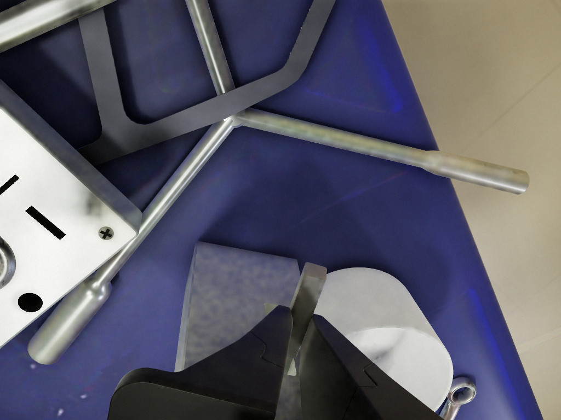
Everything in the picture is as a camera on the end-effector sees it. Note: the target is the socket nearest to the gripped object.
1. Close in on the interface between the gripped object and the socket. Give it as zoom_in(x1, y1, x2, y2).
zoom_in(220, 250, 360, 390)
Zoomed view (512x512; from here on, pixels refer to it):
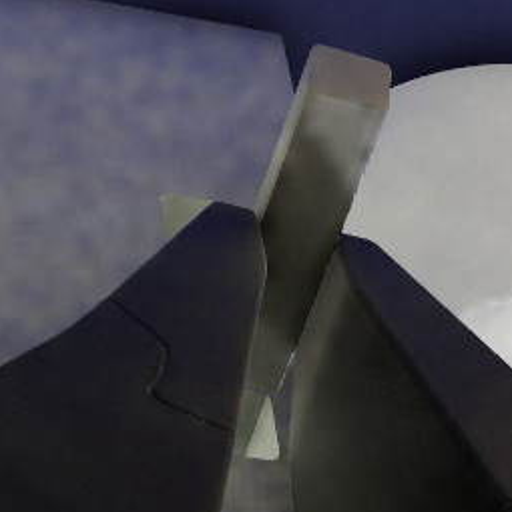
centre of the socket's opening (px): (229,419)
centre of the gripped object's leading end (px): (244,359)
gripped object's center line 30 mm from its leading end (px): (341,102)
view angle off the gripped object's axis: 47.6 degrees
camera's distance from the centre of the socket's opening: 17.6 cm
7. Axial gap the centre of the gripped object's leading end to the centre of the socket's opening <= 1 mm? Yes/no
no
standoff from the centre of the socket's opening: 3.8 mm
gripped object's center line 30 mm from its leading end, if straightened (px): (339,88)
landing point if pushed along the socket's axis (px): (233,390)
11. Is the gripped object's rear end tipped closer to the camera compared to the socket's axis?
yes
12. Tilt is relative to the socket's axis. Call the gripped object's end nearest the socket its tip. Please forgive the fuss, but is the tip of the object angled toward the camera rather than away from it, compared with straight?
No
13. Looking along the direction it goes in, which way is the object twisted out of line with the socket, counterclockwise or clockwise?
It's twisted 10.7° clockwise out of line.
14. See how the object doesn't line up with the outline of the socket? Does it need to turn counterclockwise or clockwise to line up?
counterclockwise
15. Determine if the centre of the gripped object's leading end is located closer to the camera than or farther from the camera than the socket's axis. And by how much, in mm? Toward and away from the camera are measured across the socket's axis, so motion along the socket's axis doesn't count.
farther, 4.0 mm
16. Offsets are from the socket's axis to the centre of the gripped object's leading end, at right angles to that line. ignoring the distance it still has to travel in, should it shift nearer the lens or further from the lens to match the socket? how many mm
nearer the lens, 4.0 mm
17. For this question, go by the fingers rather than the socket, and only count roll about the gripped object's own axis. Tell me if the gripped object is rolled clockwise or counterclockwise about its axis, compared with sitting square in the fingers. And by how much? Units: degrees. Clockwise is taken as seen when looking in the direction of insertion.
clockwise, 2.6 degrees
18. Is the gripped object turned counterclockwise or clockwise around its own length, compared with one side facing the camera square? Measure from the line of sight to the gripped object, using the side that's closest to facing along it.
counterclockwise
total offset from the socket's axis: 4.1 mm
